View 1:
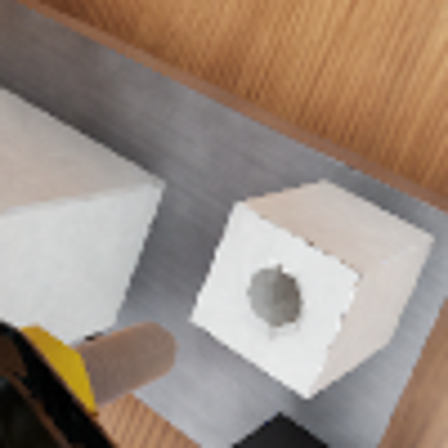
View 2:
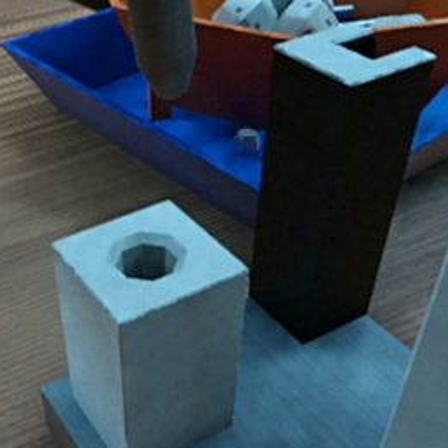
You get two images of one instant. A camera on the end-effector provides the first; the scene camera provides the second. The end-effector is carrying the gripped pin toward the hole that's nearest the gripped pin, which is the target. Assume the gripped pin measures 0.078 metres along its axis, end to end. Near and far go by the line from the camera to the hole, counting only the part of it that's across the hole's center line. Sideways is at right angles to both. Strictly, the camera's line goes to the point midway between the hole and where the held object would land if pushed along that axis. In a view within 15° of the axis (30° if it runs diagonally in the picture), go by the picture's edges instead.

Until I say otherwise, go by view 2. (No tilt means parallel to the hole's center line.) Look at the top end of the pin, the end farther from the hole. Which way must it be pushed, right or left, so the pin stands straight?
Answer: Right
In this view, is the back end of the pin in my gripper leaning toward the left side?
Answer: Yes
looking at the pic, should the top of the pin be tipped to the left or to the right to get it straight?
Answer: right
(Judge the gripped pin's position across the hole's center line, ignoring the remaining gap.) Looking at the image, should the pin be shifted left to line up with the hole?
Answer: Yes
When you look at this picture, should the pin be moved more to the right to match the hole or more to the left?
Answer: left
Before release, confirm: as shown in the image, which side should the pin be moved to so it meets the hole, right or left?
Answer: Left
